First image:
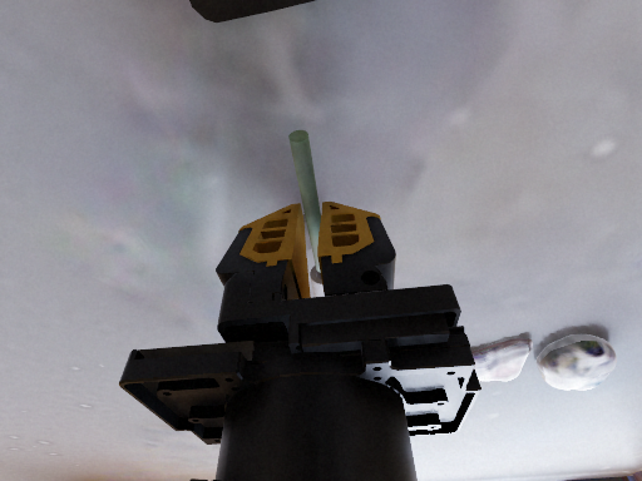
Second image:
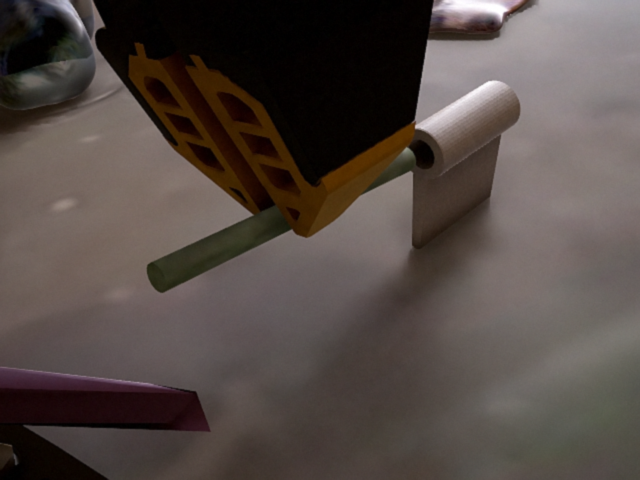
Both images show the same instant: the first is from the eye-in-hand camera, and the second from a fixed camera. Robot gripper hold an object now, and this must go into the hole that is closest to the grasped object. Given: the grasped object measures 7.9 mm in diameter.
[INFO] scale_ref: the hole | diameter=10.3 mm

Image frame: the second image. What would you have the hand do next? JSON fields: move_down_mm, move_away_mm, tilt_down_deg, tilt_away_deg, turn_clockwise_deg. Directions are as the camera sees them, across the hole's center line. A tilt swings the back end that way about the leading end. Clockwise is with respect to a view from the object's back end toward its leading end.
{"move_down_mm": 1.5, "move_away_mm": 1.3, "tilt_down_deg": 5, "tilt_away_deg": 4, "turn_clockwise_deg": 0}
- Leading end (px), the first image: (322,267)
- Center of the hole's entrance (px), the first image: (323,272)
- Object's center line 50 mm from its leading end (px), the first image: (312,213)
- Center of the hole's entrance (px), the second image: (421,154)
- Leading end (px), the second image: (406,159)
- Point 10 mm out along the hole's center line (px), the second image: (402,167)
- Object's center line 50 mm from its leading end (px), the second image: (292,212)
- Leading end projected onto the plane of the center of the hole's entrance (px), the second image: (421,149)
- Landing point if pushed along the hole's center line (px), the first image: (323,275)
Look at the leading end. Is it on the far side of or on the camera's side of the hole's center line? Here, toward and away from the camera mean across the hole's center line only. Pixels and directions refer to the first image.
Camera's side
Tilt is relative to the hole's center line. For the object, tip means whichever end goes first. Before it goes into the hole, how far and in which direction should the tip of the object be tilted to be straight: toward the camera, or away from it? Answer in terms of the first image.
6° toward the camera
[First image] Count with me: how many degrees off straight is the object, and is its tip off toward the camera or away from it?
6 degrees, away from the camera.
